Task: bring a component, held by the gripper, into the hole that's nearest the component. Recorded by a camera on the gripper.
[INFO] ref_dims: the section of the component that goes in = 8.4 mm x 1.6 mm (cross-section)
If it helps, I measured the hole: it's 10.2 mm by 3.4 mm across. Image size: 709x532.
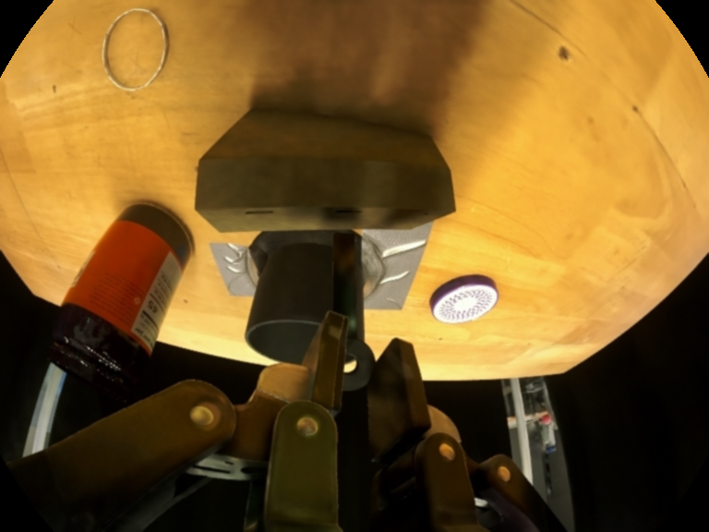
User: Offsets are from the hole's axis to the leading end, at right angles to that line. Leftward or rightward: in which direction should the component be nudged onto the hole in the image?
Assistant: Rightward
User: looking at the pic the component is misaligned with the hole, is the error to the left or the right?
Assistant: to the left
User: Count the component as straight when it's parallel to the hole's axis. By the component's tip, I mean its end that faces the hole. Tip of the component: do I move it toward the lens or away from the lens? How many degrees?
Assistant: Toward the lens, 5°
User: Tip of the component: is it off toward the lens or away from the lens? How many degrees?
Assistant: Away from the lens, 5°
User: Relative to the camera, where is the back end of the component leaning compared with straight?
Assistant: Toward the camera
